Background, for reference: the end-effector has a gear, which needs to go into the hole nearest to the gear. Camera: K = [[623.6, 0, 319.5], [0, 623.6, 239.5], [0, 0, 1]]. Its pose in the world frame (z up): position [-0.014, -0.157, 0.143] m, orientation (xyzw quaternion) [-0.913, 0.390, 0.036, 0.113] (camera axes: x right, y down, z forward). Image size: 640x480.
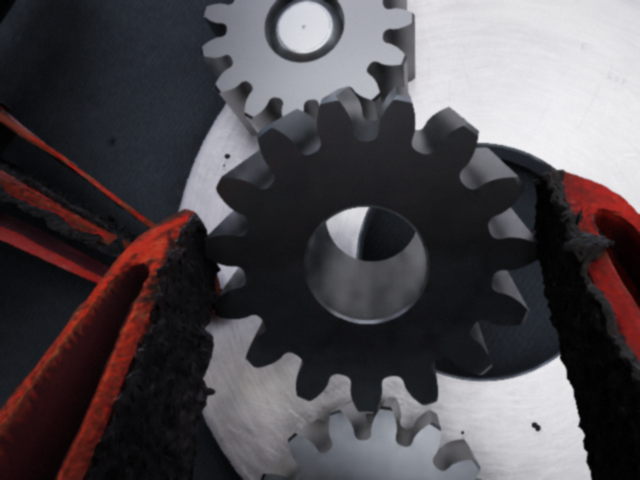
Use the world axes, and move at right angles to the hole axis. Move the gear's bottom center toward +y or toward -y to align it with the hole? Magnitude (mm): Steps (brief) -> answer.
Move to the right ≈ 19.7 mm, along [0.70, -0.71, 0.00]
Move toward the bottom of the picture ≈ 2.0 mm, along [-0.71, -0.70, 0.00]
y: 19.7 × -0.71 + 2.0 × -0.7 = -15.4 mm
Answer: -y, 15.4 mm

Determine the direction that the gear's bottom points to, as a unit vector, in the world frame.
[0.30, 0.34, -0.89]

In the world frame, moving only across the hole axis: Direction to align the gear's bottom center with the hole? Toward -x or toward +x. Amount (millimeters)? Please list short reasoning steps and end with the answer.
Move to the right ≈ 19.7 mm, along [0.70, -0.71, 0.00]
Move toward the bottom of the picture ≈ 2.0 mm, along [-0.71, -0.70, 0.00]
x: 19.7 × 0.7 + 2.0 × -0.71 = 12.4 mm
Answer: +x, 12.4 mm

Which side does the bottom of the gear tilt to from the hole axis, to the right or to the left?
Left

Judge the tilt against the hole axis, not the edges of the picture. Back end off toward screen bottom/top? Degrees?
Toward screen bottom, 27°

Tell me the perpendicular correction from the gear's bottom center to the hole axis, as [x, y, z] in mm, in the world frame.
[12.4, -15.4, 0.0]

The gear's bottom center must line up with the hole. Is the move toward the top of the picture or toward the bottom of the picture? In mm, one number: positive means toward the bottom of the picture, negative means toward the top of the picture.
2.0

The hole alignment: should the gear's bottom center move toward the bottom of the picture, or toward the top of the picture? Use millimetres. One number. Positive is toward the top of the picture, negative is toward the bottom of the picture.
-2.0

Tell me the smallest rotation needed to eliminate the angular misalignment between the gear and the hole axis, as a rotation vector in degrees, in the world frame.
[-20, 18, 0]
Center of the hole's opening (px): (476, 257)
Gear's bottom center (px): (371, 216)
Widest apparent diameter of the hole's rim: 244 px
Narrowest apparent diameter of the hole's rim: 231 px
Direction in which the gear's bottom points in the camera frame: [0.11, -0.28, 0.95]

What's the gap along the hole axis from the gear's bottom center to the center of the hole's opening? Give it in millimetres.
Can't tell exactly from nearly end-on: about 27 to 42 mm. A side view would help.
